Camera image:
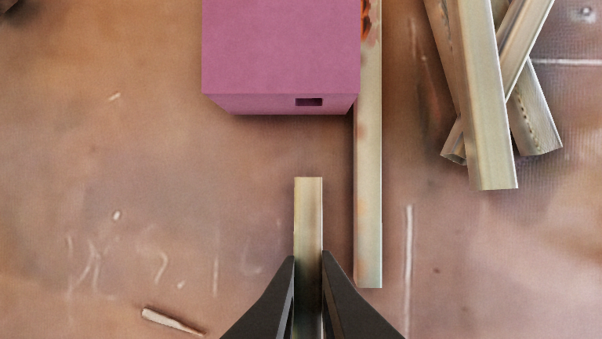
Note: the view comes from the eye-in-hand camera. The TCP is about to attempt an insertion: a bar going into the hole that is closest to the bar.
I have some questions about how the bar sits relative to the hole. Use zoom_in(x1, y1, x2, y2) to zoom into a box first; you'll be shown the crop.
zoom_in(130, 20, 380, 270)
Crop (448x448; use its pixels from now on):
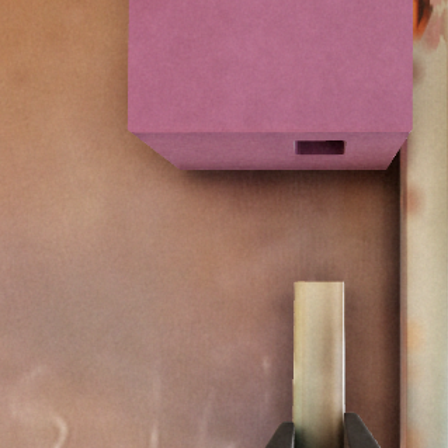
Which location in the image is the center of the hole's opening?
(319, 148)
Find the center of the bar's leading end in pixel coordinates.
(319, 284)
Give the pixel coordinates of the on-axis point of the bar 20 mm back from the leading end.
(319, 366)
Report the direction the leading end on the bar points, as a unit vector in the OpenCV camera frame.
[0.01, -0.99, 0.15]
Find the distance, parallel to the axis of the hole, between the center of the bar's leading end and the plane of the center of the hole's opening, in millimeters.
34 mm
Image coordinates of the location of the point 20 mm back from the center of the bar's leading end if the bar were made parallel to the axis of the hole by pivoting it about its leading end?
(319, 365)
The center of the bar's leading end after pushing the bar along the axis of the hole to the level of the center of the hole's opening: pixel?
(320, 150)
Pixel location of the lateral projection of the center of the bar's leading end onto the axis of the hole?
(319, 284)
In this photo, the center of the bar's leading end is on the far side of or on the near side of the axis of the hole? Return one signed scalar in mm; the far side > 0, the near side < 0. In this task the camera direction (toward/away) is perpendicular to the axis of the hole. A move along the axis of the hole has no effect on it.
2
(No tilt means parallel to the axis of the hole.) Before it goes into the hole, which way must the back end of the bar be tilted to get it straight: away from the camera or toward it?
The back end must be tilted 7.7° away from the camera.
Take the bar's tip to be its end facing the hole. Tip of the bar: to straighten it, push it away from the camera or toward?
Toward
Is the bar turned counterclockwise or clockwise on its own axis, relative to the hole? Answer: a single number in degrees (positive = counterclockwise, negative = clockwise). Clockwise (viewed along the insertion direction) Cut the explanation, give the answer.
0.9
